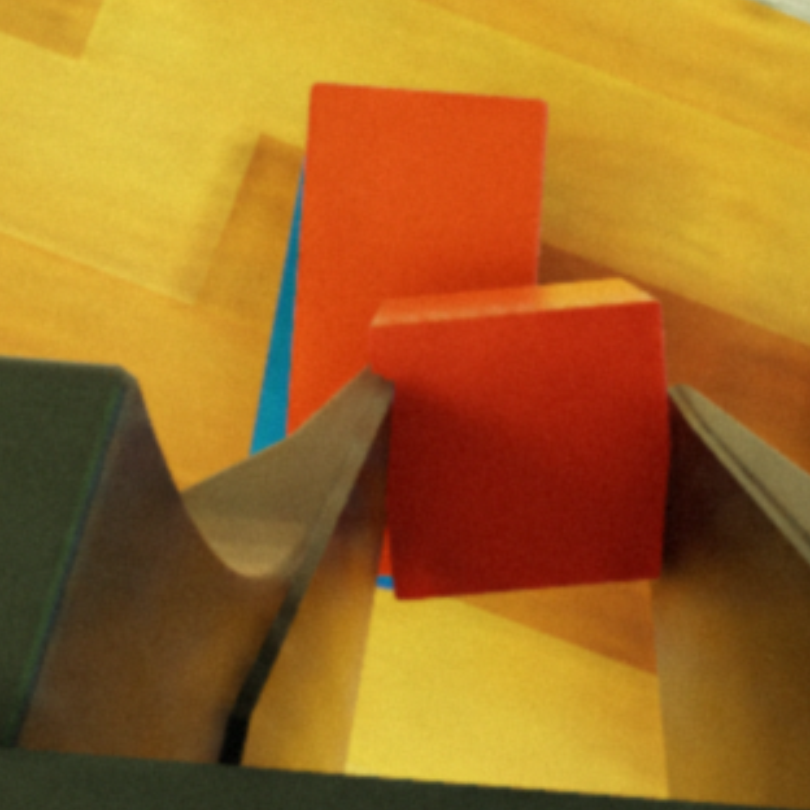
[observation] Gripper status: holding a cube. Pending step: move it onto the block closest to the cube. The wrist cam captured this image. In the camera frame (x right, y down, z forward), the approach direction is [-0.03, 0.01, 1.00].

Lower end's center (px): x=512, y=405
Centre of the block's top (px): x=413, y=332
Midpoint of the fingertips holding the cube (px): x=513, y=399
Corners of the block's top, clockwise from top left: x=309, y=78, x=551, y=96, x=517, y=586, x=274, y=569
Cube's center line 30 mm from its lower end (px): x=525, y=449
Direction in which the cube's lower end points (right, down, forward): [0.00, -0.17, 0.99]
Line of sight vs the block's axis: 5°
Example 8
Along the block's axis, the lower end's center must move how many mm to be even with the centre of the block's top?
Can't tell exactly from nearly end-on: probably 0 to 16 mm. A look from the side would help.
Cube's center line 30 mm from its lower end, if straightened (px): x=533, y=394
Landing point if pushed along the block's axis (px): x=509, y=406
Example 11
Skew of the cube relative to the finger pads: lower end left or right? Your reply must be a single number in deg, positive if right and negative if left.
0
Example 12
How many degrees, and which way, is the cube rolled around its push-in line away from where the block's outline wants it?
9° counterclockwise.
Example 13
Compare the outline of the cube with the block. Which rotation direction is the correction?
Clockwise
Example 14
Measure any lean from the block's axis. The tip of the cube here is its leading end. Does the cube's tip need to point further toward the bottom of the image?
Yes
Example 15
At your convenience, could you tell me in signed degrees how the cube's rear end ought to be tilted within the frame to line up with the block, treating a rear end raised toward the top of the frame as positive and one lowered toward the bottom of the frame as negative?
+10°
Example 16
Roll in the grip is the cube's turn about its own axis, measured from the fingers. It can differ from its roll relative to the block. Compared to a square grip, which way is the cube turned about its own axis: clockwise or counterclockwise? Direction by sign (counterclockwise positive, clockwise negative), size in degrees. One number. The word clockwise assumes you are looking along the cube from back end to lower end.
10
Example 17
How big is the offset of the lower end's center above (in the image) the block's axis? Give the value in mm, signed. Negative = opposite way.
-9.1
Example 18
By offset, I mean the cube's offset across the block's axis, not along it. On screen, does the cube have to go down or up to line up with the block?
Up
